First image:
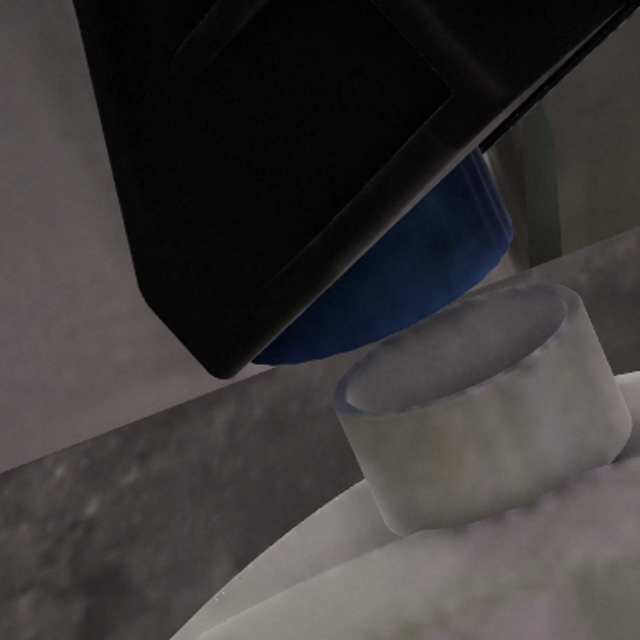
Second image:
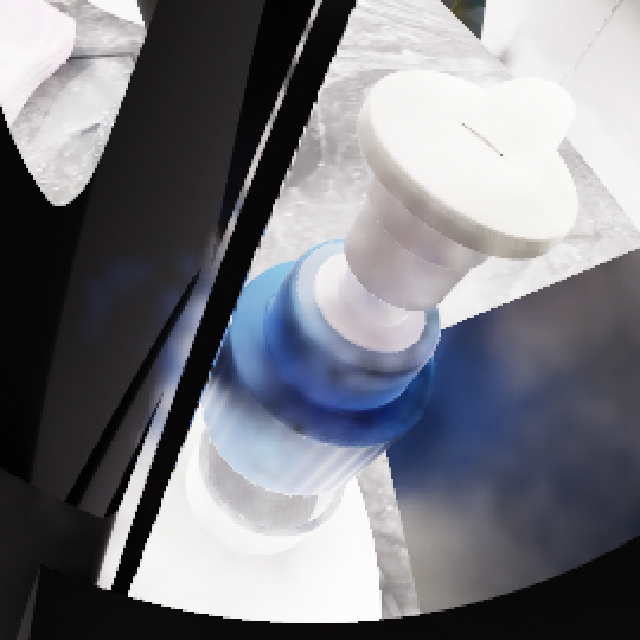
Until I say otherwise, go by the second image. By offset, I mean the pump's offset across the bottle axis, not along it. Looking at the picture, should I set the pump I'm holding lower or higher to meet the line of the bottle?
lower
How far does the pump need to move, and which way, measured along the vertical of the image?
6 mm toward the bottom
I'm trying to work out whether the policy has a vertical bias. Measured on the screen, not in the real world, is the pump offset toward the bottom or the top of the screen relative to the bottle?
Top
